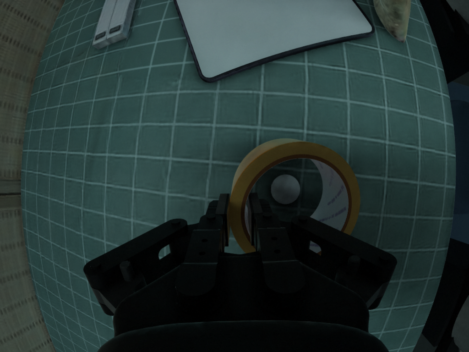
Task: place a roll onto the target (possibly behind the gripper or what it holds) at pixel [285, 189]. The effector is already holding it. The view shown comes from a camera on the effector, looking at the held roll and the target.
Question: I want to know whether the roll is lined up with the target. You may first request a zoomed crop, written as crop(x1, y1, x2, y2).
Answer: crop(210, 80, 390, 260)
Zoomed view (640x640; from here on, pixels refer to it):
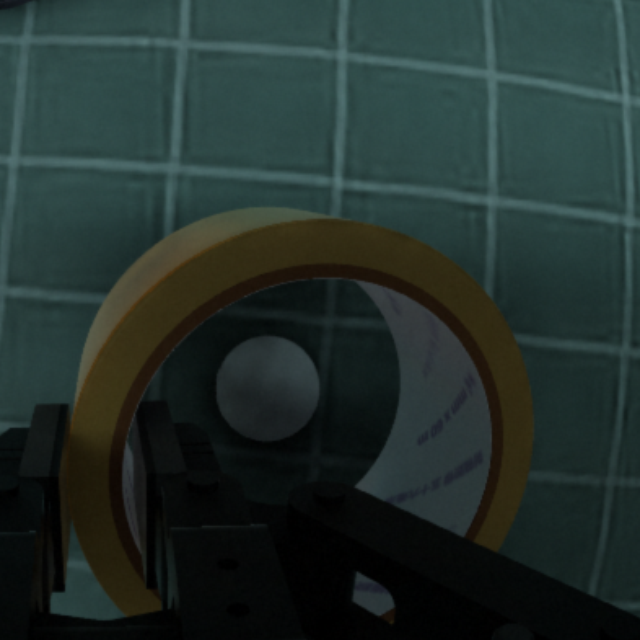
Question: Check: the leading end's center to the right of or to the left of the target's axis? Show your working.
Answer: Leading end at (264, 395), target at (268, 388)
Gap along the axis ≈ 12.7 mm
Pushed straight on, it lands at (261, 392)
Its miss has a component of 7.0 px to the left
Scale that way ≈ 3.68 px/mm
Offset = 7.0 / 3.68 = 1.9 mm
Answer: left
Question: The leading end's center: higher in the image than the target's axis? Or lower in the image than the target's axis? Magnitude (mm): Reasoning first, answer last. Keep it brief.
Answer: Leading end at (264, 395), target at (268, 388)
Gap along the axis ≈ 12.7 mm
Pushed straight on, it lands at (261, 392)
Its miss has a component of 4.0 px toward the bottom of the picture
Scale that way ≈ 3.72 px/mm
Offset = 4.0 / 3.72 = 1.1 mm
Answer: 1.1 mm lower
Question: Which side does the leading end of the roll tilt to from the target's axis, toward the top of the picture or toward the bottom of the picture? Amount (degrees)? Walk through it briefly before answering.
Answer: Leading end at (264, 395)
50 mm back along its center line: (312, 466)
If it were straight, that would be at (279, 410)
The difference has a component of 56.5 px toward the bottom of the picture
At about 5.2 px/mm, that's 56.5 / 5.2 = 10.9 mm
Its rear end leans asin(10.9 / 50) = 13° that way, so its leading end points toward the top of the picture
Answer: 13° up
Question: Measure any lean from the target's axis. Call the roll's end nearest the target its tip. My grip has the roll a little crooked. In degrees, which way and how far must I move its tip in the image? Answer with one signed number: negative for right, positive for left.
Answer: -8°
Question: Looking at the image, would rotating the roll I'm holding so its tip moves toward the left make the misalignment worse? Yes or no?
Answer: Yes
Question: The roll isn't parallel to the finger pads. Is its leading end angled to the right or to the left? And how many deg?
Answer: 1° right
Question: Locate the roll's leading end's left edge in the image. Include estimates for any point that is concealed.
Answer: (77, 401)
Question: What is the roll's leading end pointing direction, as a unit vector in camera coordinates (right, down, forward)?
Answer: [0.03, -0.21, 0.98]
